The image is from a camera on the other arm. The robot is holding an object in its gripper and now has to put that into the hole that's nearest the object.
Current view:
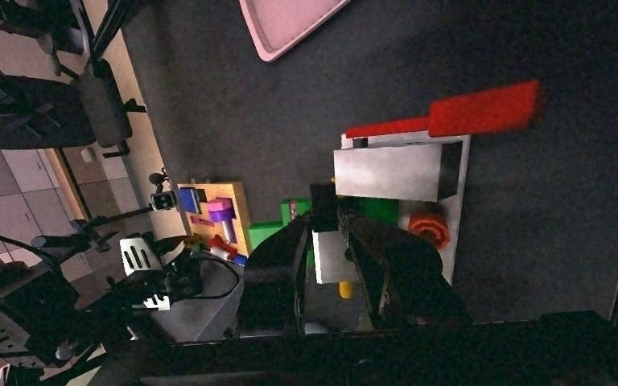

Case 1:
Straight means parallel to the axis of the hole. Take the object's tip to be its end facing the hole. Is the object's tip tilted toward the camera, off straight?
No.
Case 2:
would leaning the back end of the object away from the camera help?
yes
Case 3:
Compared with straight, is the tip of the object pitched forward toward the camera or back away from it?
The tip is pitched back away from the camera.
